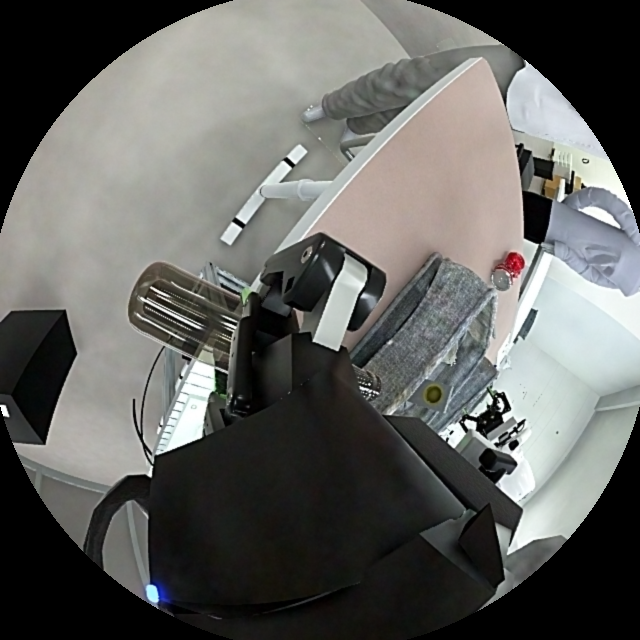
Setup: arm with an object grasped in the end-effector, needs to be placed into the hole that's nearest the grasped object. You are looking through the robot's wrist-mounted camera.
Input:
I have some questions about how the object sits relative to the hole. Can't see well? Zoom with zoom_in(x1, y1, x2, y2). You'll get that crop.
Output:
zoom_in(320, 330, 470, 480)
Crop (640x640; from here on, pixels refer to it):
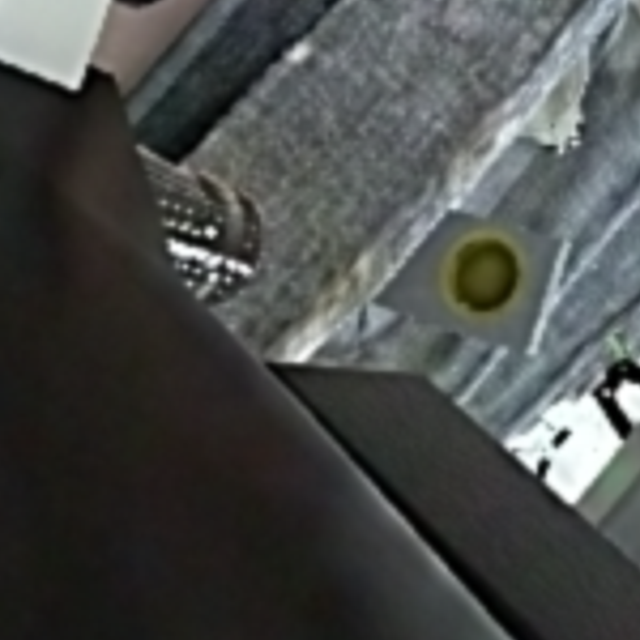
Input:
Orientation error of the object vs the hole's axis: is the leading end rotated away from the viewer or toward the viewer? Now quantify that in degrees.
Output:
Can't tell exactly from this view: somewhere between 58 degrees toward and 8 degrees toward. I'd look again from closer, or from another side.
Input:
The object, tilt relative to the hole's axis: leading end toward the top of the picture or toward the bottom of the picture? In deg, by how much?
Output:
Can't tell exactly from this view: probably between 31 degrees up and 16 degrees down. A closer look or another angle would help.
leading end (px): [226, 251]
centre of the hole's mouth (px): [483, 275]
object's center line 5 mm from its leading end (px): [208, 245]
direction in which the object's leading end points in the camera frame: [0.85, 0.40, 0.33]
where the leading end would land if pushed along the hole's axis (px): [478, 293]
